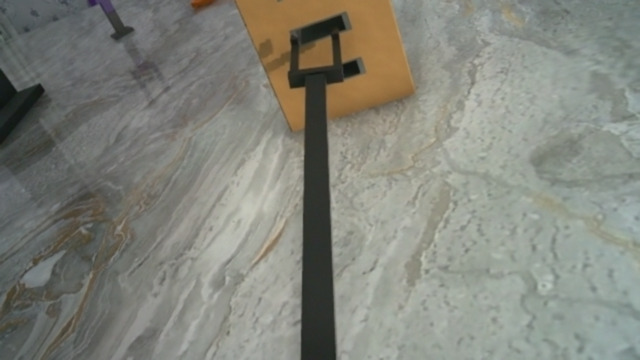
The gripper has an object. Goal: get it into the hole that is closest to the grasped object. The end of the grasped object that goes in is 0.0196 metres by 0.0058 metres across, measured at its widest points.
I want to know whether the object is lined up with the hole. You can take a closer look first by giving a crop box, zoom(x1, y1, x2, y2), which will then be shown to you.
zoom(230, 0, 400, 170)
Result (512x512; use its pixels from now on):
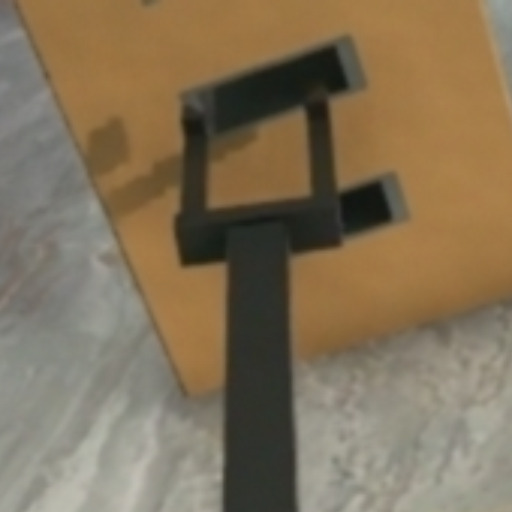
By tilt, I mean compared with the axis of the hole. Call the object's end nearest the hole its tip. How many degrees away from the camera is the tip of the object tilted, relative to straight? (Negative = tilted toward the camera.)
-5°
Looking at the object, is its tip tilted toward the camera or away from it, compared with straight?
toward
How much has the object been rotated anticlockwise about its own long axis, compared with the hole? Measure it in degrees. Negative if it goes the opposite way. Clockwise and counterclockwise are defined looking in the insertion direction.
-12
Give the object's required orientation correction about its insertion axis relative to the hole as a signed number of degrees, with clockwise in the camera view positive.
-12°
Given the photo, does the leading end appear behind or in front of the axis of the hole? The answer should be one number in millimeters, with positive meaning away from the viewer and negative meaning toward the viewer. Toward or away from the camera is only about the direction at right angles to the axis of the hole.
-0.1
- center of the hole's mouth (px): [273, 90]
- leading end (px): [256, 114]
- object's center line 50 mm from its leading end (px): [259, 307]
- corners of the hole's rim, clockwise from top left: [196, 92], [335, 44], [349, 88], [212, 135]
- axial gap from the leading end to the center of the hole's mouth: 9.5 mm
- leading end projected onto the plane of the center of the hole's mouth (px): [256, 90]
